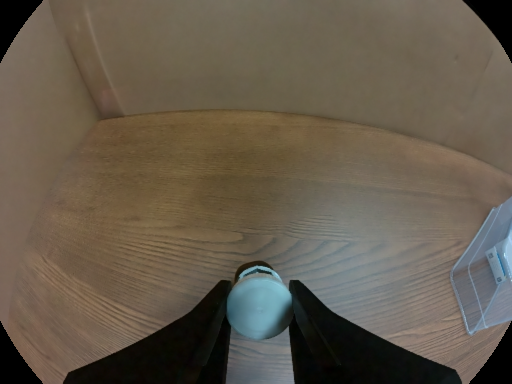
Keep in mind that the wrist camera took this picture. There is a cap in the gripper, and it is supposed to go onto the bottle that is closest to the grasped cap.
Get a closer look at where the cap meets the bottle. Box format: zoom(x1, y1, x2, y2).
zoom(180, 240, 300, 360)
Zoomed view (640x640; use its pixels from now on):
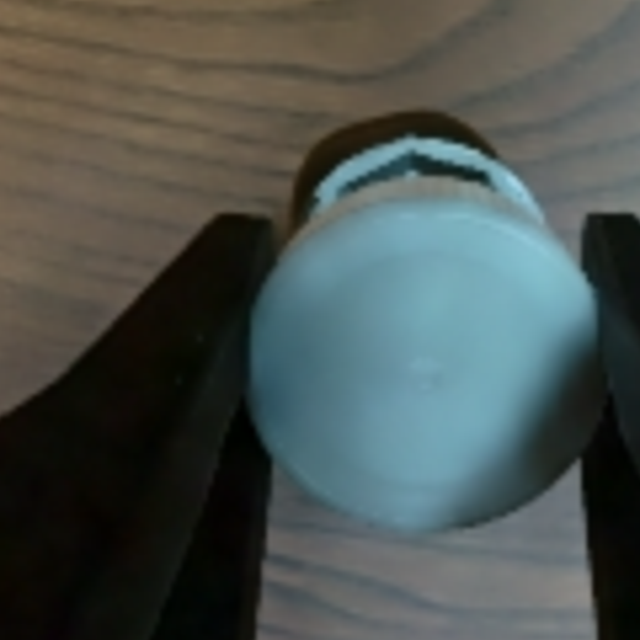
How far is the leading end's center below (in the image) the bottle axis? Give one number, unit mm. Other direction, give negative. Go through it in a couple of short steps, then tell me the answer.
Leading end at (425, 331), bottle at (420, 252)
Gap along the axis ≈ 8.1 mm
Pushed straight on, it lands at (425, 334)
Its miss has a component of 81.9 px down in the image
Scale that way ≈ 9.64 px/mm
Offset = 81.9 / 9.64 = 8.5 mm
So: 8.5
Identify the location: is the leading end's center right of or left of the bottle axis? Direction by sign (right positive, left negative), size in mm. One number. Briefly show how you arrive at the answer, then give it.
Leading end at (425, 331), bottle at (420, 252)
Gap along the axis ≈ 8.1 mm
Pushed straight on, it lands at (425, 334)
Its miss has a component of 3.8 px right
Scale that way ≈ 10.11 px/mm
Offset = 3.8 / 10.11 = 0.4 mm
So: 0.4
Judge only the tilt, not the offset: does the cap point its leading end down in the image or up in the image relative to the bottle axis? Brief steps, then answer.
Leading end at (425, 331)
10 mm back along its center line: (425, 357)
If it were straight, that would be at (425, 328)
The difference has a component of 29.0 px down in the image
At about 11.59 px/mm, that's 29.0 / 11.59 = 2.5 mm
Its rear end leans asin(2.5 / 10) = 14° that way, so its leading end points up in the image
So: Up
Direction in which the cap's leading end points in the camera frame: [0.01, 0.33, 0.94]
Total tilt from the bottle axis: 14°
